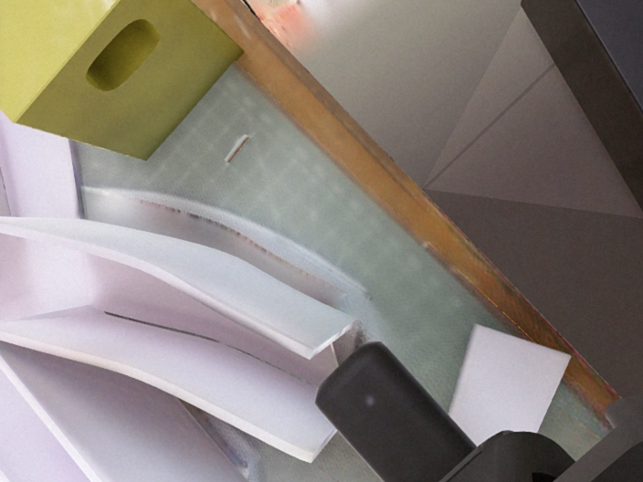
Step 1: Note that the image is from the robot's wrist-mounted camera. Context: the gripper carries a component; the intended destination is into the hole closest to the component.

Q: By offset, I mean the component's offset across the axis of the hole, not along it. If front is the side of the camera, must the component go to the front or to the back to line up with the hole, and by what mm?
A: To the back, 4.8 mm.
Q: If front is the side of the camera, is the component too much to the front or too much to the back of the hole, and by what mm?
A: Too much to the front, 4.8 mm.
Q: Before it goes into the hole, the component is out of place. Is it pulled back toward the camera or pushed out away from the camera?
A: Pulled back
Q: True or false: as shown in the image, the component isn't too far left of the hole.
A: False
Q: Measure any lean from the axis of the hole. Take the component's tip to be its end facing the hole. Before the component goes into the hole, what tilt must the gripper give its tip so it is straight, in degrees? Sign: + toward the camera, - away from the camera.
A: +3.9°
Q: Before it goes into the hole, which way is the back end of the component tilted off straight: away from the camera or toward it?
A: The back end is tilted 3.9° toward the camera.
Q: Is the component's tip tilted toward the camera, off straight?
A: No.
